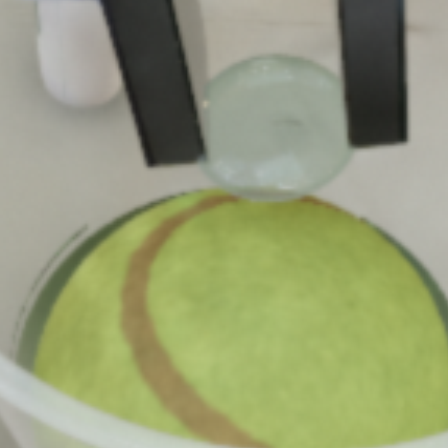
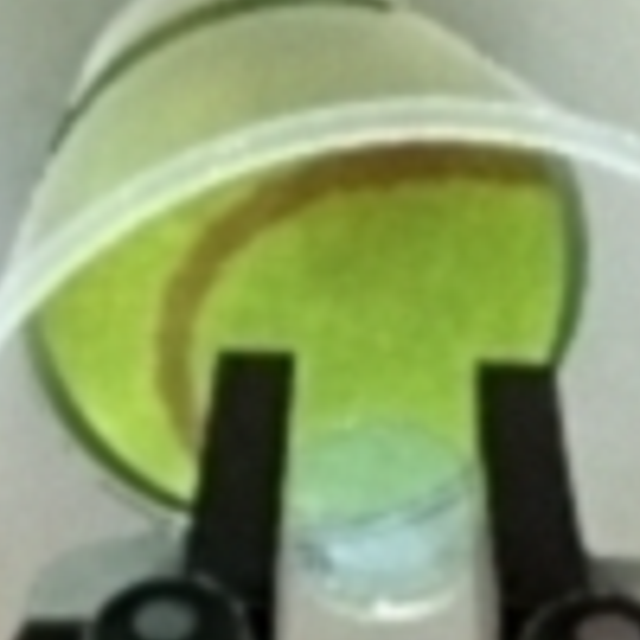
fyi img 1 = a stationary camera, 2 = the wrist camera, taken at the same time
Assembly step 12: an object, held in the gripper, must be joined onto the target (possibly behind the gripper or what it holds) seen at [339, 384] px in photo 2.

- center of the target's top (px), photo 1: (264, 281)
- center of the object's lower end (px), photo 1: (276, 141)
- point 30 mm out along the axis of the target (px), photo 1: (284, 146)
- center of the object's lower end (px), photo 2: (379, 499)
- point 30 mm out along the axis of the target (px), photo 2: (389, 554)
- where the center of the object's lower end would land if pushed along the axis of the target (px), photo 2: (335, 355)
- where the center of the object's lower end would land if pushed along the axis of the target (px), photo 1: (260, 260)

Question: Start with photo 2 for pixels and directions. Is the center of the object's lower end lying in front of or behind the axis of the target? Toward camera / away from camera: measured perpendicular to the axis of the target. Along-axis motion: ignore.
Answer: in front

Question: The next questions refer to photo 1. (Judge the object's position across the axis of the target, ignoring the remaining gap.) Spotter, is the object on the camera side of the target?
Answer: No

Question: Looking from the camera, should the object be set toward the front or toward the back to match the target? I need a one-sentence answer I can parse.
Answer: It should be set toward the front.
